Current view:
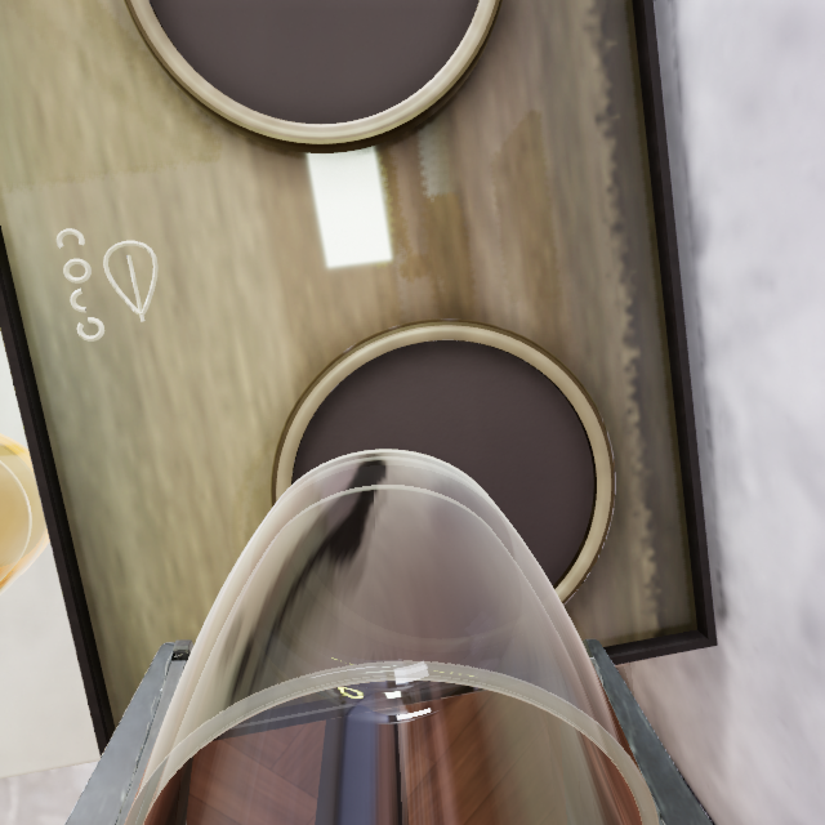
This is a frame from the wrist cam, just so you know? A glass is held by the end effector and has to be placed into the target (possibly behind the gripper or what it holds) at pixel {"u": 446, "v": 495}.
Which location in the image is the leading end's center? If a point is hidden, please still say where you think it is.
[384, 564]
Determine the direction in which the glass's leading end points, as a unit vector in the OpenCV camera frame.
[-0.06, -0.32, 0.95]
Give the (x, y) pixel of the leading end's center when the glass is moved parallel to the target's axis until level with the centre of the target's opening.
[383, 543]
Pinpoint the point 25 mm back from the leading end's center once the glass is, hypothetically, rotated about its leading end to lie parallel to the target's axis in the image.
[387, 609]
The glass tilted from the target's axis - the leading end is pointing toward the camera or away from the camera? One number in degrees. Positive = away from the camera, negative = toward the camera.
-10
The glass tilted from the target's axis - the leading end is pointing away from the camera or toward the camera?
Toward
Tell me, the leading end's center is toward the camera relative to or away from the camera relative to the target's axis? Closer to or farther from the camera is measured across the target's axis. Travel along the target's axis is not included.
Away
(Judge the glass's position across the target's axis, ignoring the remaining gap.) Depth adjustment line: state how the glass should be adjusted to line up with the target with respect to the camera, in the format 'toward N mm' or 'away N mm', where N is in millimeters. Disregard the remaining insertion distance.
toward 9.2 mm
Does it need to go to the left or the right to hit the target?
right
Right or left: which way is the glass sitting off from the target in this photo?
left
